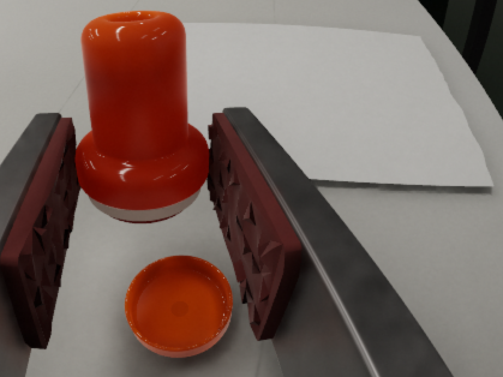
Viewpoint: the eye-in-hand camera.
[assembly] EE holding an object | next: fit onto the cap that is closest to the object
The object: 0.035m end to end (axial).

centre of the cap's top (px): [178, 300]
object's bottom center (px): [144, 191]
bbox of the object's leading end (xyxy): [91, 163, 198, 227]
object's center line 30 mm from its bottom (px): [134, 47]
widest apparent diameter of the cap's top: 109 px
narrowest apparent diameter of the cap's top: 96 px
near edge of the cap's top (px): [189, 350]
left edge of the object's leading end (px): [91, 197]
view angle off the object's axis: 53 deg
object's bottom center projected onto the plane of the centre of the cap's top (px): [158, 251]
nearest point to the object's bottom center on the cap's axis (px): [168, 248]

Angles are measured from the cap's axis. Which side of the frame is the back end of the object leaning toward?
Right

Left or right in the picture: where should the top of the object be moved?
Left

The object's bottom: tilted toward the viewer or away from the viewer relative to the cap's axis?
toward

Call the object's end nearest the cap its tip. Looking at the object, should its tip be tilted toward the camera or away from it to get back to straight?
away

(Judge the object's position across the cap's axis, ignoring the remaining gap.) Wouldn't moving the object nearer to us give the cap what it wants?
Yes

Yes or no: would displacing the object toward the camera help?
Yes

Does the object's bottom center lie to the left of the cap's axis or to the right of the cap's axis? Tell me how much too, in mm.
left, 2.2 mm

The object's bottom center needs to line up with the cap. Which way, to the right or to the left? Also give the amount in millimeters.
right, 2.2 mm
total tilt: 14 deg
